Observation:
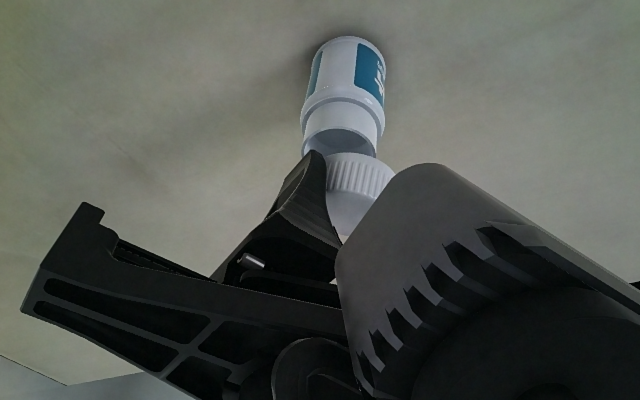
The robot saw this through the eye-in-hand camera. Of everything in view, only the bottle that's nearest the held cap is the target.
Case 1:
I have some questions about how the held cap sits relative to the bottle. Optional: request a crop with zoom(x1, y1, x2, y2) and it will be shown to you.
zoom(280, 70, 450, 240)
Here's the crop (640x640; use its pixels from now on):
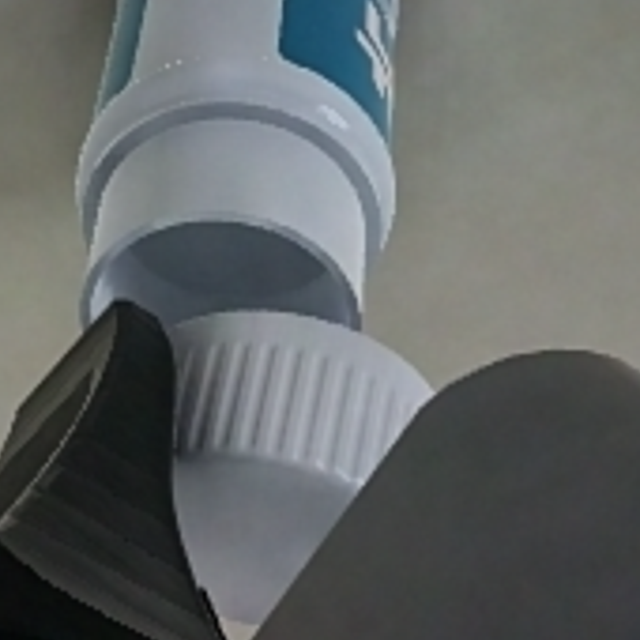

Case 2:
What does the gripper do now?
Swing the held cap's rear end 5° right and 11° to the near side, pivoting on its leading end. Shift the held cap 8 mm left and 8 mm to the near side. Then slide it straight on.

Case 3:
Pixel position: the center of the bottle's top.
(219, 324)

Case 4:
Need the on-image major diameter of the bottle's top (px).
284 px

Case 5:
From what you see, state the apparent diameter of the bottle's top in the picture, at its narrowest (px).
214 px

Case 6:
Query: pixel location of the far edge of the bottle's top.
(211, 425)

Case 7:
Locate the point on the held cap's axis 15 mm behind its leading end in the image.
(260, 526)

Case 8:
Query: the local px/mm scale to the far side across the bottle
6.9

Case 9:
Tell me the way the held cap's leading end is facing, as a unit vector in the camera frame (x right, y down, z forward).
[0.20, -0.82, 0.53]

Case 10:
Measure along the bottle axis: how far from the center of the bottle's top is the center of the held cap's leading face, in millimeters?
4 mm

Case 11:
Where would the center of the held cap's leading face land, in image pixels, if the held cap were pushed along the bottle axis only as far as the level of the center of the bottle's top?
(285, 386)
